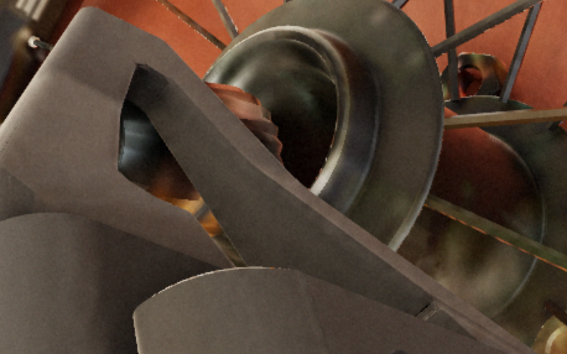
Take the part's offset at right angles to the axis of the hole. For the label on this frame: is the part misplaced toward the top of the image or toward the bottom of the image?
Bottom

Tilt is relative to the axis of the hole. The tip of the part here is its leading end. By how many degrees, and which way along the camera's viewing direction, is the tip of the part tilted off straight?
7.3° away from the camera

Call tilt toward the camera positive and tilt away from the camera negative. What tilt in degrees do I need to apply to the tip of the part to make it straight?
+7.3°

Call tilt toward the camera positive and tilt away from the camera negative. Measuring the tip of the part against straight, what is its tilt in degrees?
-7.3°

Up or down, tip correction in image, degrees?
Down 11.8°

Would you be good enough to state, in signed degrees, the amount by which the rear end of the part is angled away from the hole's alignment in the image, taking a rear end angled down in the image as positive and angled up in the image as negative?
+11.8°

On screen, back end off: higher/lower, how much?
Lower, 11.8°

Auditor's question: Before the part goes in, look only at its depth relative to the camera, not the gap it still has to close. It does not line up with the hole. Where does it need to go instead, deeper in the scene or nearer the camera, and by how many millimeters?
Deeper in the scene, 3.5 mm

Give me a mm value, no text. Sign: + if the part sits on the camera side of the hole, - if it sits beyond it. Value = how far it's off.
3.5
